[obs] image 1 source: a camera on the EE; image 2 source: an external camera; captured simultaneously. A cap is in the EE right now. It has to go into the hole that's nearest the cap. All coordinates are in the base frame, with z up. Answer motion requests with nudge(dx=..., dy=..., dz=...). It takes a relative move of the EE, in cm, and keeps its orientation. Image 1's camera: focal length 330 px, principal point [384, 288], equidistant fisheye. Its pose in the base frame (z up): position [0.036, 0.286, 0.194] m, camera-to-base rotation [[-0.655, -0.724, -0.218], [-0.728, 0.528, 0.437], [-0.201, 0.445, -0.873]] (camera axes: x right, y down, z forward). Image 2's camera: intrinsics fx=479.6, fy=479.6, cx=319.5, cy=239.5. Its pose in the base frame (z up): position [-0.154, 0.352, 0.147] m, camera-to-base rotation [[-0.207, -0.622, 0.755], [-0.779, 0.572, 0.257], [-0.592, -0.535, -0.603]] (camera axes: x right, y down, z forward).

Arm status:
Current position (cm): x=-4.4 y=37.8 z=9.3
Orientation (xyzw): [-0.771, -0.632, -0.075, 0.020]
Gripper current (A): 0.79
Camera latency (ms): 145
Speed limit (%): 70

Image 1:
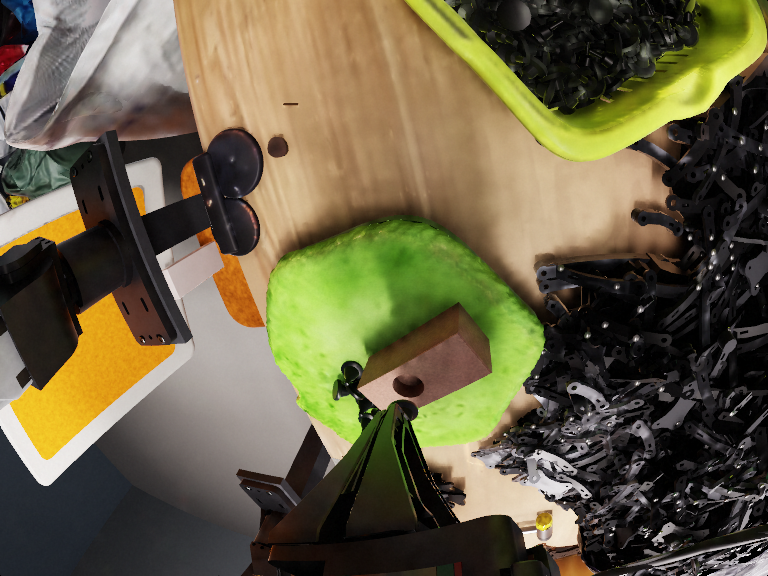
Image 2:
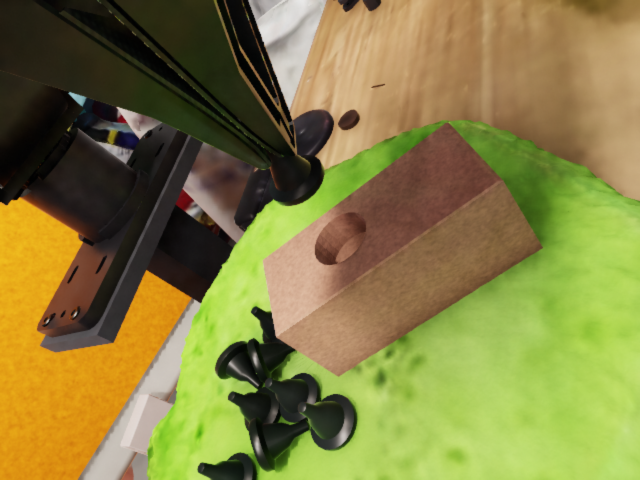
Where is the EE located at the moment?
x=-4.4 y=37.8 z=9.3
